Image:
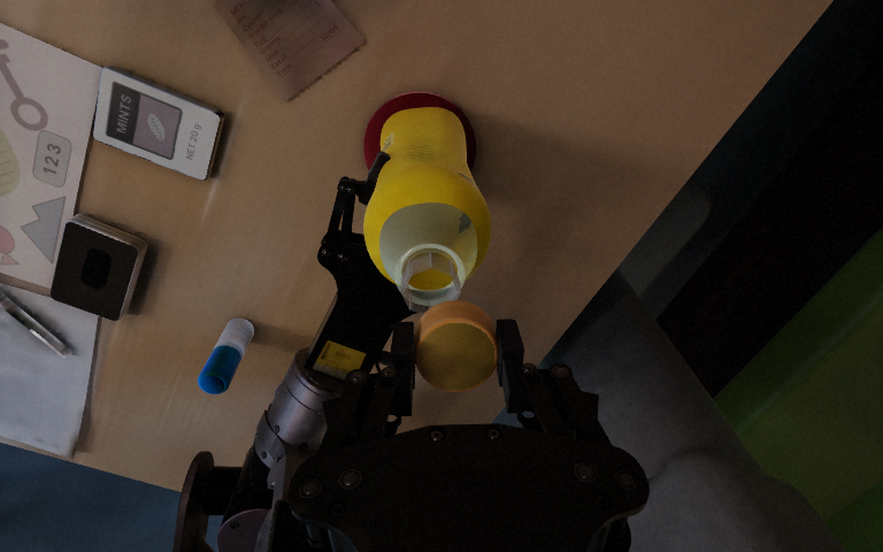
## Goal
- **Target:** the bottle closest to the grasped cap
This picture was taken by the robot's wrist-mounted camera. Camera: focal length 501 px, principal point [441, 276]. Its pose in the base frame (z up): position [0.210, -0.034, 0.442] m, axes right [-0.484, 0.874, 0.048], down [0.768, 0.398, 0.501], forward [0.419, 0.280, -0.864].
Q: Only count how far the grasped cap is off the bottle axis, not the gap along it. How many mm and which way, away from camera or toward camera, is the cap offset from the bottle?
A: 5.2 mm away from the camera.
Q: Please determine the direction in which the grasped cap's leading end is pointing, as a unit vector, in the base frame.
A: [0.15, 0.11, -0.98]
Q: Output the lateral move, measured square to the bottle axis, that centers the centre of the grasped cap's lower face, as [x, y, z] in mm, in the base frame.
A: [0.1, -9.6, 0.0]
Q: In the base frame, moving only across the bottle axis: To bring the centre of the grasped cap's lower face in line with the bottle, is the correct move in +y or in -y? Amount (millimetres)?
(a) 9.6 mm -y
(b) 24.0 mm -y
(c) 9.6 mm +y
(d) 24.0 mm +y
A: a
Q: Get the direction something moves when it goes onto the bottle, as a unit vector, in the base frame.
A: [0.00, 0.00, -1.00]
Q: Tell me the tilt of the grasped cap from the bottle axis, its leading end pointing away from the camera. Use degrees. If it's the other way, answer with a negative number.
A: 11
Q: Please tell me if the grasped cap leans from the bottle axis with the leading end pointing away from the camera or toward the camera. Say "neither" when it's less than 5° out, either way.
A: Away
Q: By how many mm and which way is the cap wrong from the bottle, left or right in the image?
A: 8.1 mm right
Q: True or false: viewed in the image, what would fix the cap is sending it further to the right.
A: False
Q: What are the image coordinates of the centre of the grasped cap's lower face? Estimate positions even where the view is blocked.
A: [454, 337]
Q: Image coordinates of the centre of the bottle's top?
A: [431, 292]
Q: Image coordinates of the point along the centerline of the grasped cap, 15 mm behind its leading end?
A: [456, 355]
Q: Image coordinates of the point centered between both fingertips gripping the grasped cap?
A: [455, 343]
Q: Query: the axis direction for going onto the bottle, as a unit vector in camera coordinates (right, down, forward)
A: [-0.05, -0.50, 0.86]
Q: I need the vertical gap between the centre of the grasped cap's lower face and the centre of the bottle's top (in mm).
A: 26.3 mm
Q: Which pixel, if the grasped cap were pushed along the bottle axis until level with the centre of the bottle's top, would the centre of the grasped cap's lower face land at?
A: [450, 300]
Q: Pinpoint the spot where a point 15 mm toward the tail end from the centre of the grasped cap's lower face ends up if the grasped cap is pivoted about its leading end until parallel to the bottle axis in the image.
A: [457, 361]
